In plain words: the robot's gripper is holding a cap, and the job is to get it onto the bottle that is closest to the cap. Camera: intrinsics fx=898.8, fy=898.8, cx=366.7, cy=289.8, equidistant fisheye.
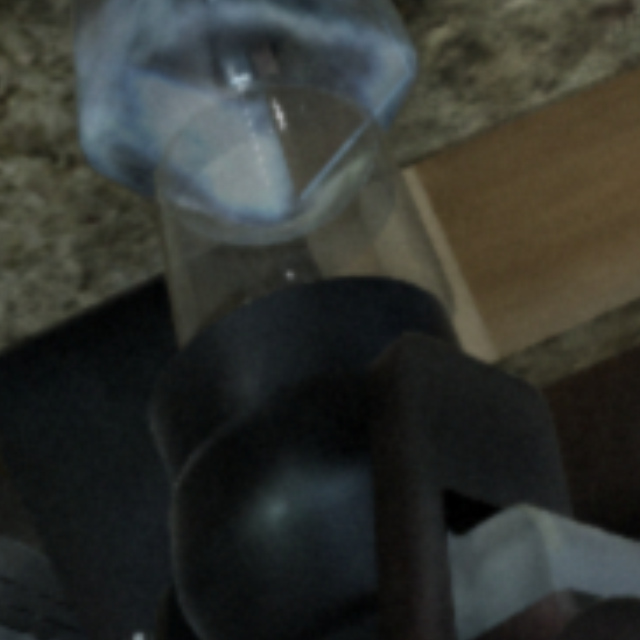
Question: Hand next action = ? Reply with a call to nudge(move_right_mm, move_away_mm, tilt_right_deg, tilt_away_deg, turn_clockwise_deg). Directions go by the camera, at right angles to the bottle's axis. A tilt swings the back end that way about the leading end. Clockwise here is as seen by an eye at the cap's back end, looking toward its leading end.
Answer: nudge(4.2, 3.3, -4, 0, 0)
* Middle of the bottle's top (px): [325, 354]
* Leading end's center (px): [305, 384]
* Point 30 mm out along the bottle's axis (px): [378, 527]
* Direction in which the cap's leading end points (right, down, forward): [-0.34, -0.73, 0.59]
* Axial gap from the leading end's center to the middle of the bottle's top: 6.2 mm
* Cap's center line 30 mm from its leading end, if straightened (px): [359, 568]
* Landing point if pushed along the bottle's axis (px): [295, 351]
